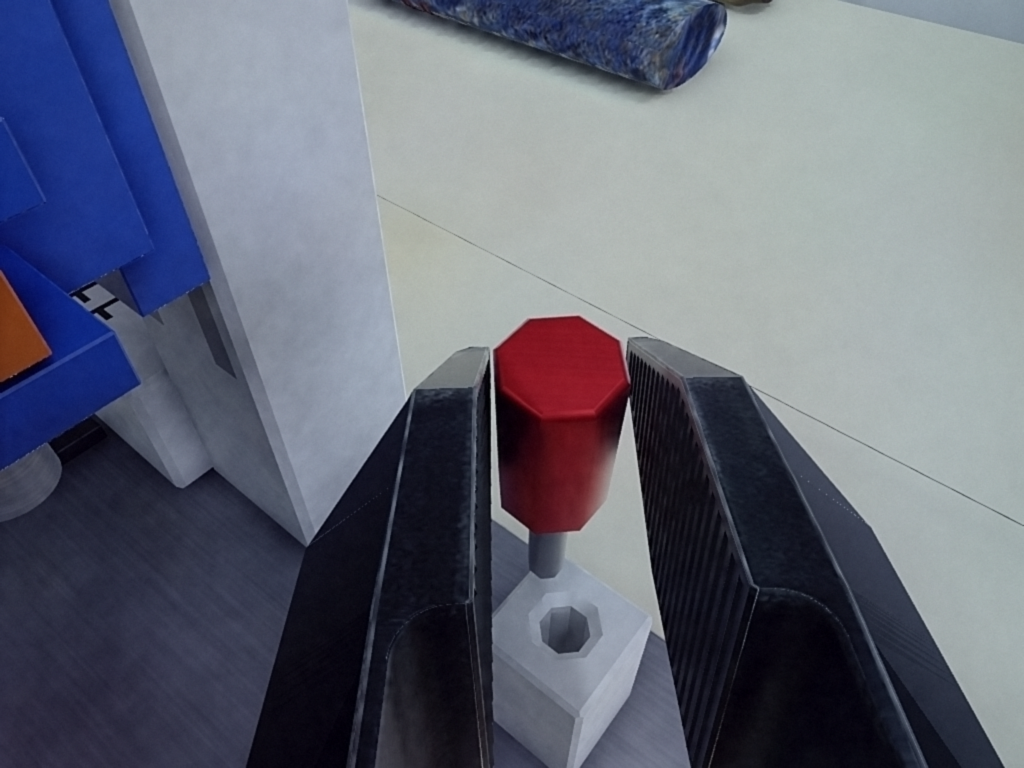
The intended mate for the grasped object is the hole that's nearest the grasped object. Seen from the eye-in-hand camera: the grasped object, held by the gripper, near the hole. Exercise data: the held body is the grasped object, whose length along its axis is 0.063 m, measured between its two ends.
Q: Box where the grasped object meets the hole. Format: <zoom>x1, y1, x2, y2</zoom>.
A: <zoom>380, 390, 700, 710</zoom>
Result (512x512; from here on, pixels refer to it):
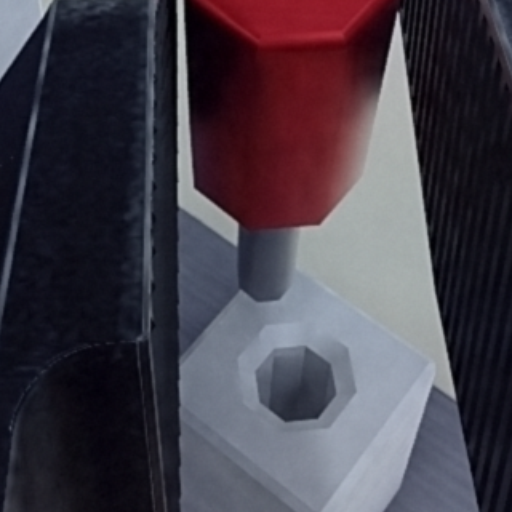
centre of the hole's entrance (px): [296, 374]
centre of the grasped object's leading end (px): [263, 291]
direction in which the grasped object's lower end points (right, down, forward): [0.01, 0.58, 0.81]
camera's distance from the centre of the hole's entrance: 14.2 cm
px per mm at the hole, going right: 8.8
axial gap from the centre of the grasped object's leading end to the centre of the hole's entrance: 7.8 mm
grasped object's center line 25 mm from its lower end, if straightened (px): [272, 163]
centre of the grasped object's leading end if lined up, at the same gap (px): [300, 342]
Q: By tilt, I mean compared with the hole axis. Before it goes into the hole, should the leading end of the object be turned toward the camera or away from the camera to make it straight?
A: toward
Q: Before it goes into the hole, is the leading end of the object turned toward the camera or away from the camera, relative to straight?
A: away
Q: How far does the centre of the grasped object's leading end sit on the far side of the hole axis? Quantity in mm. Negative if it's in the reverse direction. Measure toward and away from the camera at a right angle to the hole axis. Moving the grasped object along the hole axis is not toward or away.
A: 5.6
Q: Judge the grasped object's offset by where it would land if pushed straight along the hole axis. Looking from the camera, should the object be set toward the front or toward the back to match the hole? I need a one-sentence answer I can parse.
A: It should be set toward the front.
